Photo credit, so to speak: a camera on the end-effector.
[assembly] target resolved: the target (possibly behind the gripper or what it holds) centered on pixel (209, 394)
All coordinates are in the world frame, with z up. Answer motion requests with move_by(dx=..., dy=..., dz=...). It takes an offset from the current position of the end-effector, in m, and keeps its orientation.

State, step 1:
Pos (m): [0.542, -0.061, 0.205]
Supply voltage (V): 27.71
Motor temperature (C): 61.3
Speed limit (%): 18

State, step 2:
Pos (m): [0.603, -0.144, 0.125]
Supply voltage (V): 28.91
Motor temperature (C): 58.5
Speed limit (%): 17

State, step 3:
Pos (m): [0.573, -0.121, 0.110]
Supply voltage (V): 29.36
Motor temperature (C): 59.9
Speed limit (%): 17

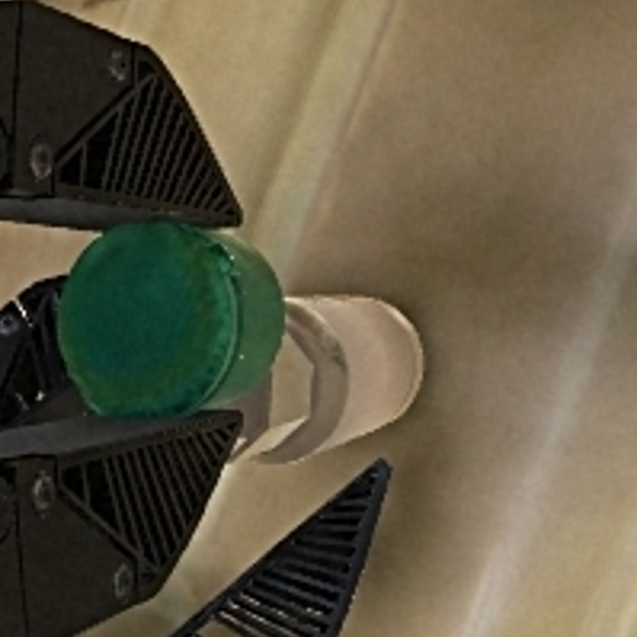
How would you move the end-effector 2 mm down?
move_by(dx=0.000, dy=0.000, dz=-0.002)

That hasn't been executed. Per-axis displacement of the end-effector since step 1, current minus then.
[0.031, -0.060, -0.095]
